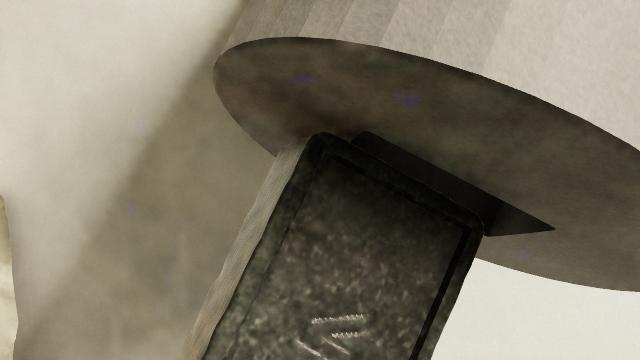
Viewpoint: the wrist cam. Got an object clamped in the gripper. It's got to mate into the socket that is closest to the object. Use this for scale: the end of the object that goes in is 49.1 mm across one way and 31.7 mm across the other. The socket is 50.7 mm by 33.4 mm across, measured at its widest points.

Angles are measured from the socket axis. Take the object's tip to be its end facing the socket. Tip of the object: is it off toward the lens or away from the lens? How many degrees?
Toward the lens, 4°
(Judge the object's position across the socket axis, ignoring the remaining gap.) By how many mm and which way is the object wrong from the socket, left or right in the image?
13.6 mm left
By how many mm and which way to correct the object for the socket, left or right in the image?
13.6 mm right
